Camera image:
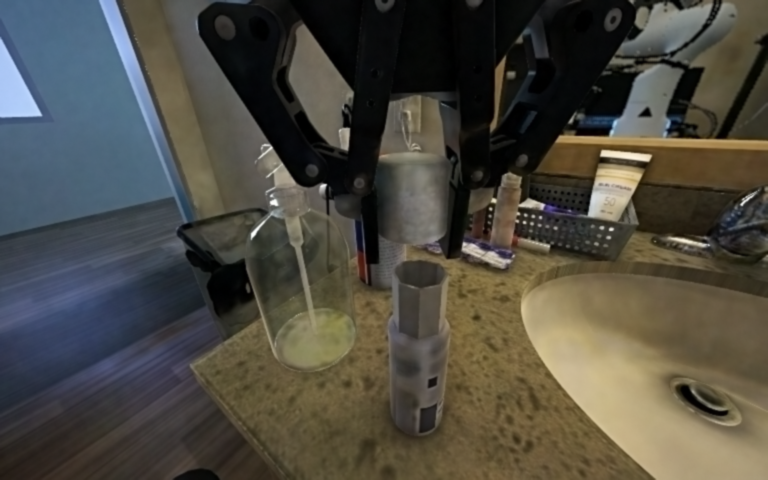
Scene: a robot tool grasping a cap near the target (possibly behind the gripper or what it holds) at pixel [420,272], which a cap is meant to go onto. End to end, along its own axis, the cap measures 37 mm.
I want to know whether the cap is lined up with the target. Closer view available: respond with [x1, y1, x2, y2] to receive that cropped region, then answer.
[290, 160, 480, 350]
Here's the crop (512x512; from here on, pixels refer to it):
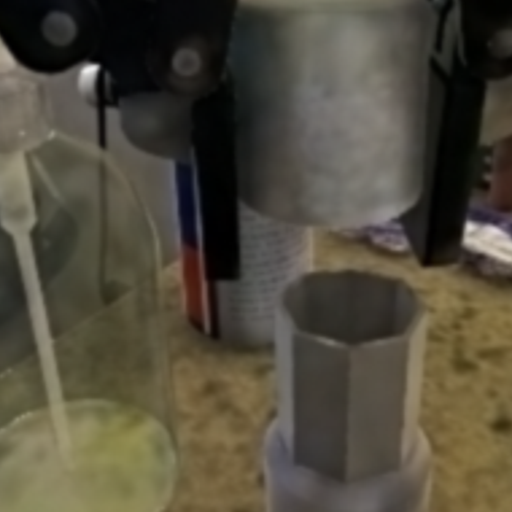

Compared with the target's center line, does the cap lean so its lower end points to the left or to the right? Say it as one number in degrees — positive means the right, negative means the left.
-1

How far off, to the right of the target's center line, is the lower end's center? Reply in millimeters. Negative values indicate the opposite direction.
-5.2

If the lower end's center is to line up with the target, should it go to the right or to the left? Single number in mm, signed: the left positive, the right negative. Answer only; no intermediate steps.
-5.2

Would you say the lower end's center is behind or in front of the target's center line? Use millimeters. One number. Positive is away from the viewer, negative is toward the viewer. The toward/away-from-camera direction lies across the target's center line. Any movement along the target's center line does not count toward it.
4.8

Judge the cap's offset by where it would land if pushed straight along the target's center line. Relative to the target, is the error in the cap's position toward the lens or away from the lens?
Away from the lens

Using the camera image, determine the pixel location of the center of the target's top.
(350, 304)

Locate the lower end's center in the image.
(326, 191)

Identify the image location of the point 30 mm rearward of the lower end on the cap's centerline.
(330, 32)

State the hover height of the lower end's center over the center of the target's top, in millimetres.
22.2 mm

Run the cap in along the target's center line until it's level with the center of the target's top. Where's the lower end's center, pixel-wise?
(324, 290)

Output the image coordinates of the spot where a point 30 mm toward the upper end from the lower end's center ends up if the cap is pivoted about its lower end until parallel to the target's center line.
(328, 32)

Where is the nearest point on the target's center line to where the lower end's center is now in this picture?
(353, 202)
